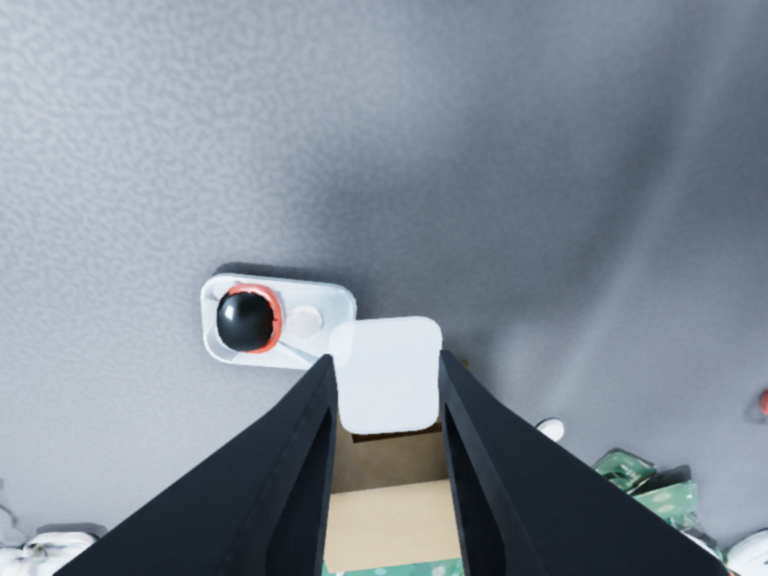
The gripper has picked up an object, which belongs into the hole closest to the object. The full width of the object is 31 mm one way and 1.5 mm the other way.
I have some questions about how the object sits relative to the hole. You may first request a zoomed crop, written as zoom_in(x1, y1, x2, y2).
zoom_in(310, 290, 530, 510)
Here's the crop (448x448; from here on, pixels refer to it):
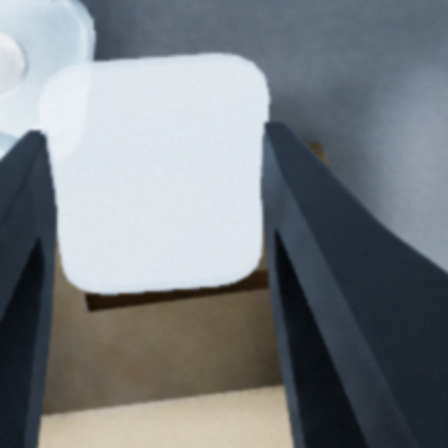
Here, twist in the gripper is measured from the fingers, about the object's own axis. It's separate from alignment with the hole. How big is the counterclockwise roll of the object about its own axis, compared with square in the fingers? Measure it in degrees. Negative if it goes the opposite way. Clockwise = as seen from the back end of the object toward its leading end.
+3
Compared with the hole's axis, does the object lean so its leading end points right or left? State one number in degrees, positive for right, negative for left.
-5
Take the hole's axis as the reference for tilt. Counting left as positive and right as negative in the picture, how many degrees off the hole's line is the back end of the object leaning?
-5°
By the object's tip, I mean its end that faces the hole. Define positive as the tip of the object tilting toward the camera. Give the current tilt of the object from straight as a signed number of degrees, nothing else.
-8
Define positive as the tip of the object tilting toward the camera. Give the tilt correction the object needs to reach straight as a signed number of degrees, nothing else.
8
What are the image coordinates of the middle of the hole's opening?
(184,289)
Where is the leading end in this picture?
(163,286)
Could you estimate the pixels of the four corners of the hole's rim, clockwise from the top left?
(84,293), (285,267), (289,285), (83,312)
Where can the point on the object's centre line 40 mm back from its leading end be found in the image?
(153,101)
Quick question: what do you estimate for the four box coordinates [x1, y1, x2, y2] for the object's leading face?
[85, 276, 241, 295]
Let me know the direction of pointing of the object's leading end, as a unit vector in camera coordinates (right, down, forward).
[0.04, 0.82, 0.57]
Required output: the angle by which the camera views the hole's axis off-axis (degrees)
43°
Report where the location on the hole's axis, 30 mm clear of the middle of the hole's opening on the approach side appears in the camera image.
(159,142)
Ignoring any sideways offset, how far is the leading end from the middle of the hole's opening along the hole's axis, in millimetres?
2 mm
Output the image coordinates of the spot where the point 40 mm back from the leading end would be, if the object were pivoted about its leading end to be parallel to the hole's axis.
(124,80)
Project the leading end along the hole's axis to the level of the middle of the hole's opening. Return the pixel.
(164,292)
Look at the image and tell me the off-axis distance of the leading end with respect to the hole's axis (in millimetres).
3 mm
